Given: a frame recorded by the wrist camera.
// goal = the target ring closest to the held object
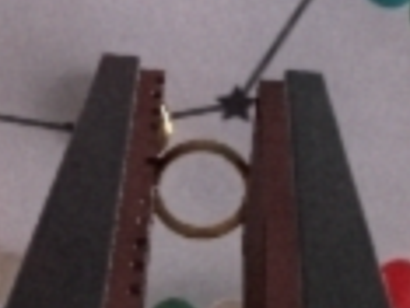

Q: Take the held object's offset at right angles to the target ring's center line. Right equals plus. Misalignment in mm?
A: 10.0 mm
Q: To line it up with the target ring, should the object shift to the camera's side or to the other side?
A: the other side
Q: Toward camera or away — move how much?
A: 2.7 mm away from the camera.
